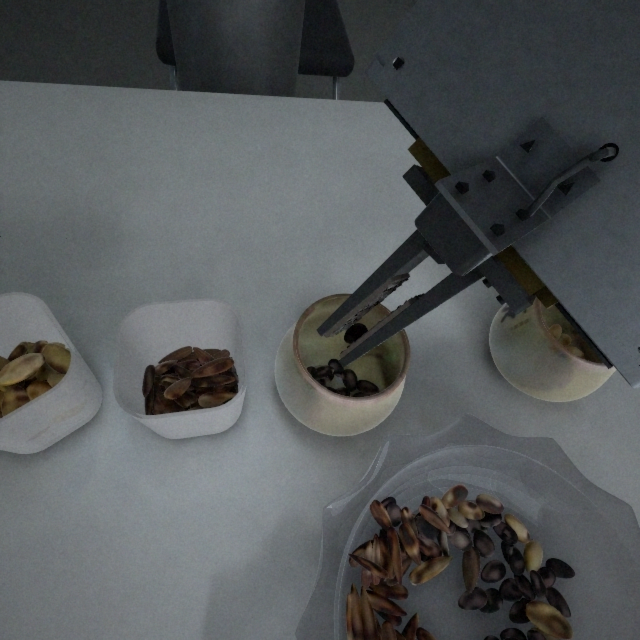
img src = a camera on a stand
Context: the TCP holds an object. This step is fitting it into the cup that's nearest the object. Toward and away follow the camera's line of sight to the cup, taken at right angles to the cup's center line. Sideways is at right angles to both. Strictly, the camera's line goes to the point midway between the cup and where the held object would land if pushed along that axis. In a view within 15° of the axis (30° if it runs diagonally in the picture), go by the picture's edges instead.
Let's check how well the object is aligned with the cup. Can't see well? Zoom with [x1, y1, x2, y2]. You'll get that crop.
[240, 270, 450, 480]
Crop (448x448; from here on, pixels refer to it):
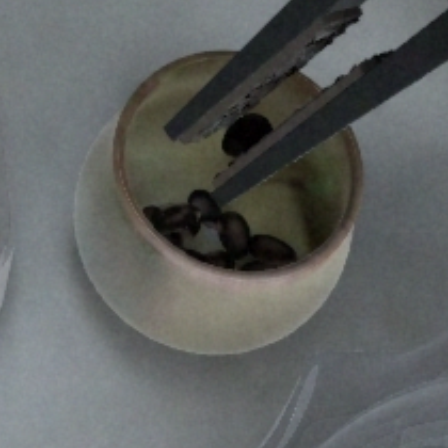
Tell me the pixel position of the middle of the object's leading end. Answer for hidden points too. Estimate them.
x=245, y=138
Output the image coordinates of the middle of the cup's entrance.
x=241, y=157
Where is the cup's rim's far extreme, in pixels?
x=285, y=70
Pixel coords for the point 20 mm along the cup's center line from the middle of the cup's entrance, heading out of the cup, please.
x=259, y=121
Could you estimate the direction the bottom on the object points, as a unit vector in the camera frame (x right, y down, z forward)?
[-0.16, 0.38, 0.91]
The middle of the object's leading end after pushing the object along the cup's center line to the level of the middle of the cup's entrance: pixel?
x=239, y=148
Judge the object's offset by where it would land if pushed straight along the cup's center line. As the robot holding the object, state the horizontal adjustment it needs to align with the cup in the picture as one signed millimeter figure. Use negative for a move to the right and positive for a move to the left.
-1.3 mm
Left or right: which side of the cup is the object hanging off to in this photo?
left
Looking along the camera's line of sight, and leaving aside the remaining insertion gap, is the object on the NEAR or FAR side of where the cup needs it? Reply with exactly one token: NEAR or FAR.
FAR
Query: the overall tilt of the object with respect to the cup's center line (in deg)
6°
